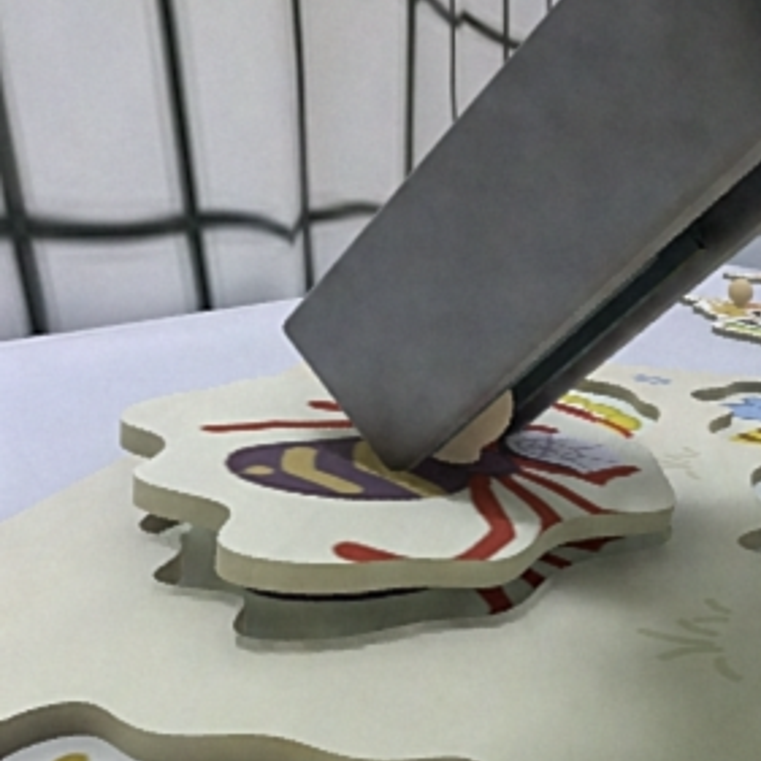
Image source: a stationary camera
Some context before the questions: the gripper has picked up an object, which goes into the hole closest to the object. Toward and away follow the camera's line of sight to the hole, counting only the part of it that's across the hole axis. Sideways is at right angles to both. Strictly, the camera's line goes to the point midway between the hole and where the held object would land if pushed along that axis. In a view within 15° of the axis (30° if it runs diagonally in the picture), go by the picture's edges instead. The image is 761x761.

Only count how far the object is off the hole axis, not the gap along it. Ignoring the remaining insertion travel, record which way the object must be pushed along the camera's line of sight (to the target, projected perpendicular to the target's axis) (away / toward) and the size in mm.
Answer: Away, 3.7 mm
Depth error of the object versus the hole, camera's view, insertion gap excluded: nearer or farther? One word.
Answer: nearer
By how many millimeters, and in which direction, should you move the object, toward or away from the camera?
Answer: 3.7 mm away from the camera
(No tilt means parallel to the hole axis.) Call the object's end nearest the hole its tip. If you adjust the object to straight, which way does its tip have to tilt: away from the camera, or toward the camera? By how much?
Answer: Toward the camera, 4 degrees
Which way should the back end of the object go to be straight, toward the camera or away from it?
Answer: Away from the camera, by 4°.
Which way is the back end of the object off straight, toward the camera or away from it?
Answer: Toward the camera, by 4°.
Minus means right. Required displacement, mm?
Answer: -0.7 mm
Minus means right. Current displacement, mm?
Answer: 0.7 mm
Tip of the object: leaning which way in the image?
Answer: Left
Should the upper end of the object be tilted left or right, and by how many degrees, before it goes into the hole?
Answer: Left, 7 degrees
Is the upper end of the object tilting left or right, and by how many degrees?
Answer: Right, 7 degrees
